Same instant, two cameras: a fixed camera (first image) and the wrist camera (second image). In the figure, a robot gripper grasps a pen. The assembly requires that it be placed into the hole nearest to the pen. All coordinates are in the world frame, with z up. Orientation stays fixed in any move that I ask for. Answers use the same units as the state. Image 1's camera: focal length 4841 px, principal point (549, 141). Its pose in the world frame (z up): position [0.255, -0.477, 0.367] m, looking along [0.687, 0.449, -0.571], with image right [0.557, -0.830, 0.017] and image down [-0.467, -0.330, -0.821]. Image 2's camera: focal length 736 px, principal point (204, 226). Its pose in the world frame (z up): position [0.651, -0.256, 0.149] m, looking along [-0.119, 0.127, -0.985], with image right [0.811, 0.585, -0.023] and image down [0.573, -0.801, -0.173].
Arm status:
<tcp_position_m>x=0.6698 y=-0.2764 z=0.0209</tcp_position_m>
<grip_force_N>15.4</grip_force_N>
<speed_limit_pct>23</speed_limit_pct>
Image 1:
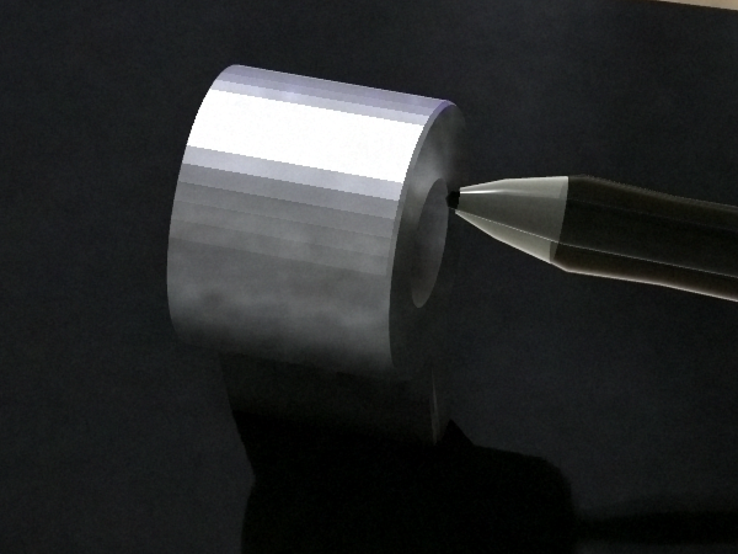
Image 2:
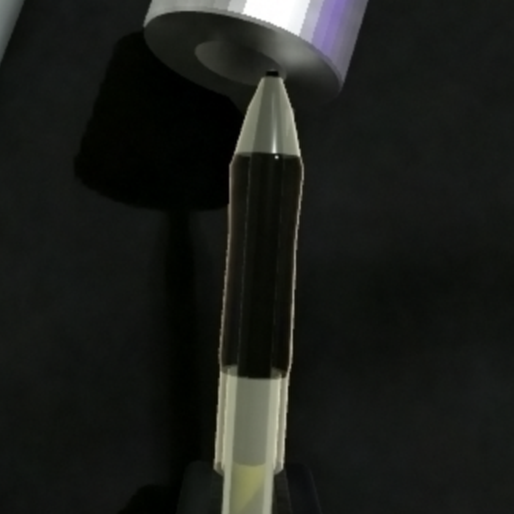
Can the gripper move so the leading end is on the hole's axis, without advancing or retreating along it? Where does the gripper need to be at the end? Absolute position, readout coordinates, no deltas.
x=0.6648 y=-0.2780 z=0.0182
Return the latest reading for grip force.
15.4 N
